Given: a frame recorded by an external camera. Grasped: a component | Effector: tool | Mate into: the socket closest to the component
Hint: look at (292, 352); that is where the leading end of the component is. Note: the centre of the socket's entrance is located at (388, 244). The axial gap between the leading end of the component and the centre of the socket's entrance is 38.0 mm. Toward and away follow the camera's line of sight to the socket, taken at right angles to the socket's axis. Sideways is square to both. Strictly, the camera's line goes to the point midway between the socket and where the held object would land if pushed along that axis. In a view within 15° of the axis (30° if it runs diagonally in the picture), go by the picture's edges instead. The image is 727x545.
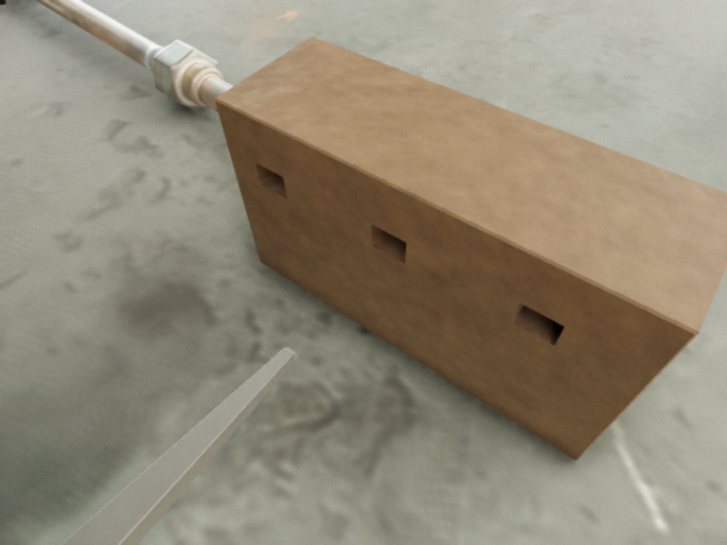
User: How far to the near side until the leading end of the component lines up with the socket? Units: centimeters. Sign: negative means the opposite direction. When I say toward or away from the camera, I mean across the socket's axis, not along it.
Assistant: -0.6
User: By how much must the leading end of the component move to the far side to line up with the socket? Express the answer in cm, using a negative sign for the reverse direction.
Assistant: 0.6
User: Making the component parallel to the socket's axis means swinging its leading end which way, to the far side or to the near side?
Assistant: Near side
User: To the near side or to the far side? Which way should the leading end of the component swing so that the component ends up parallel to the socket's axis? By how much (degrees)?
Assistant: Near side, 5°
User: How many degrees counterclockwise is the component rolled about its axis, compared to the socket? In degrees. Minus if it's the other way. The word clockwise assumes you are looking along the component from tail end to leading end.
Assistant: 7
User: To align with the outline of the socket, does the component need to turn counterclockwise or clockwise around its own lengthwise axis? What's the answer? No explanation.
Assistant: Clockwise
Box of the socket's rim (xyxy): [371, 224, 406, 263]
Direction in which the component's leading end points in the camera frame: [0.59, -0.59, 0.56]
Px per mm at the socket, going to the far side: 2.2
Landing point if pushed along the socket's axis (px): (400, 236)
